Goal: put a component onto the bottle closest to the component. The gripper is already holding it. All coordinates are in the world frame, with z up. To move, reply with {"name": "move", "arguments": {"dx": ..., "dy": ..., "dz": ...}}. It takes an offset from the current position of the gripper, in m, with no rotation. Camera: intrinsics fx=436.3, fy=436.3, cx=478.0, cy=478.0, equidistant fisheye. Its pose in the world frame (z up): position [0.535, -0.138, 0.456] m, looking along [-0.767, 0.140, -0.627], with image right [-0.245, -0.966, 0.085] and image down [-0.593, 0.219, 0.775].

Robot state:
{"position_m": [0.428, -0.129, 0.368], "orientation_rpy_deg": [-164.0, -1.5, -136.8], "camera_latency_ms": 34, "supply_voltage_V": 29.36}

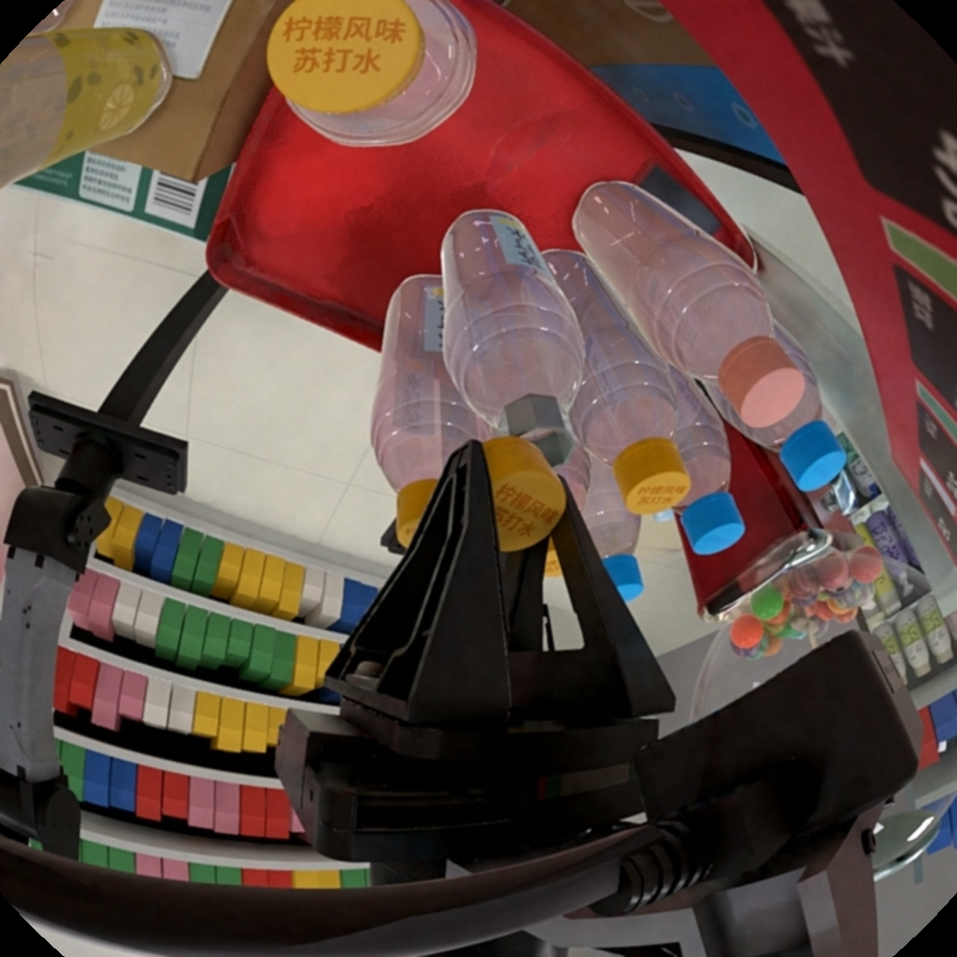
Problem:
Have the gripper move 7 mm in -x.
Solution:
{"name": "move", "arguments": {"dx": -0.007, "dy": 0.000, "dz": 0.000}}
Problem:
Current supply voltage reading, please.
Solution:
29.36 V
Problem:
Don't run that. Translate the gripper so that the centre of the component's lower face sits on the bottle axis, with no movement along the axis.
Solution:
{"name": "move", "arguments": {"dx": -0.003, "dy": -0.015, "dz": 0.000}}
